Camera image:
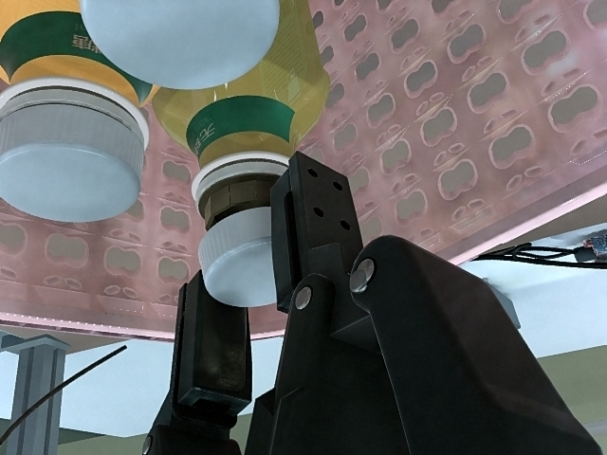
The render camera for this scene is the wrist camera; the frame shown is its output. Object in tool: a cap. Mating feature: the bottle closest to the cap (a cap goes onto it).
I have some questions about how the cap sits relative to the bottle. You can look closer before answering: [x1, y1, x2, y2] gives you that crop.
[160, 160, 370, 370]
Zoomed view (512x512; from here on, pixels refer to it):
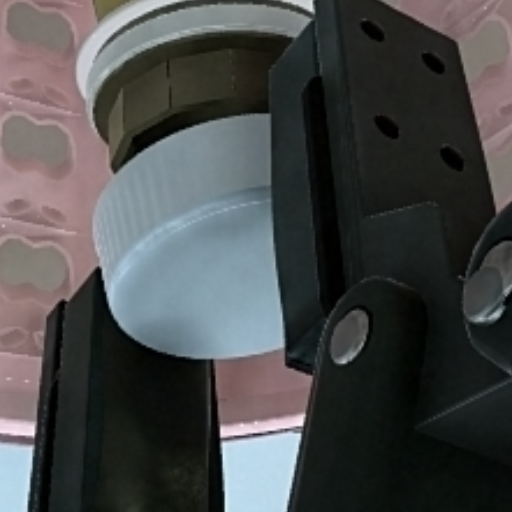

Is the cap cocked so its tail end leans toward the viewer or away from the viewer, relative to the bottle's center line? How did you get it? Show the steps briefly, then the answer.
Leading end at [235, 208]
10 mm back along its center line: [250, 267]
If it were straight, that would be at [242, 274]
The difference has a component of 4.9 px toward the viewer
At about 3.18 px/mm, that's 4.9 / 3.18 = 1.5 mm
Its tail end leans asin(1.5 / 10) = 9° that way, so its leading end points away from the viewer
=> Toward

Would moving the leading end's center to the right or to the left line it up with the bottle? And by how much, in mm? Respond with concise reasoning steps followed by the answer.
Leading end at [235, 208], bottle at [229, 162]
Gap along the axis ≈ 8.8 mm
Pushed straight on, it lands at [230, 152]
Its miss has a component of 1.6 px to the right
Scale that way ≈ 7.1 px/mm
Offset = 1.6 / 7.1 = 0.2 mm
=> Left, 0.2 mm

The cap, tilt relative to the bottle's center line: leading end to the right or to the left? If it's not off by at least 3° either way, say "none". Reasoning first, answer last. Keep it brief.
Leading end at [235, 208]
10 mm back along its center line: [250, 267]
If it were straight, that would be at [242, 274]
The difference has a component of 8.5 px to the right
At about 7.55 px/mm, that's 8.5 / 7.55 = 1.1 mm
Its tail end leans asin(1.1 / 10) = 6° that way, so its leading end points to the left
=> Left

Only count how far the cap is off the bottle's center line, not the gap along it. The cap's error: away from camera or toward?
Toward the camera.

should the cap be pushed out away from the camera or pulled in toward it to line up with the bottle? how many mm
pushed out away from the camera, 2.7 mm
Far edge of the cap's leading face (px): [245, 285]
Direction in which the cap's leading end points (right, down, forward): [-0.25, -0.76, 0.60]
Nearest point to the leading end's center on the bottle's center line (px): [234, 217]
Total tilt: 11°
